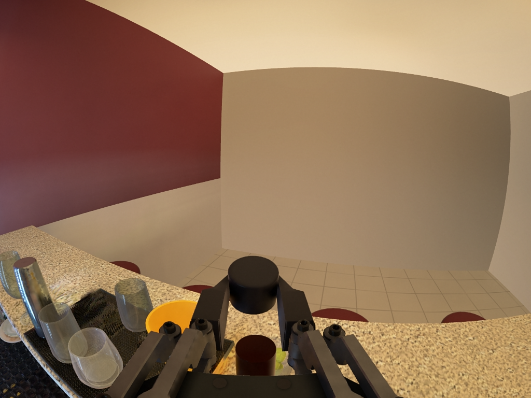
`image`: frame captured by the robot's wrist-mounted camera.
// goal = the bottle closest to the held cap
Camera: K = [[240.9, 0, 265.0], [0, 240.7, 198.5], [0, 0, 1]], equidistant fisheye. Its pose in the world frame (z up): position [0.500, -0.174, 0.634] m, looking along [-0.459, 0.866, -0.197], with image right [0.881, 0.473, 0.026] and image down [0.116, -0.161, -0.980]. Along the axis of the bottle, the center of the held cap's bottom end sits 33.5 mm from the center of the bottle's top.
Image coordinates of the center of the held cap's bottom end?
(253, 297)
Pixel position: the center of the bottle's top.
(255, 347)
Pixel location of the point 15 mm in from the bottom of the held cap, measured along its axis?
(253, 280)
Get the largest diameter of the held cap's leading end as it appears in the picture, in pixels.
47 px
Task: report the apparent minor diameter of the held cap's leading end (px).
33 px
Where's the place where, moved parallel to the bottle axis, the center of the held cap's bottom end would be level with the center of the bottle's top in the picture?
(252, 333)
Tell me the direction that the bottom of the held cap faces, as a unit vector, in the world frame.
[-0.11, 0.17, -0.98]
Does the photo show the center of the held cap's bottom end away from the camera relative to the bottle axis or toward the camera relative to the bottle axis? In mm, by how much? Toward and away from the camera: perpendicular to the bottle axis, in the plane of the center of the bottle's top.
Away, 15 mm
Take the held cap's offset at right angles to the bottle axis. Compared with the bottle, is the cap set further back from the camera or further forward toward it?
Further back
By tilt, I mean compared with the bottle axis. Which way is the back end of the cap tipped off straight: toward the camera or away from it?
The back end is tipped toward the camera.
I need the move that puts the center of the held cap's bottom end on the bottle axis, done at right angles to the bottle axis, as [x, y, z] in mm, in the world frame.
[9.1, -11.8, 0.0]
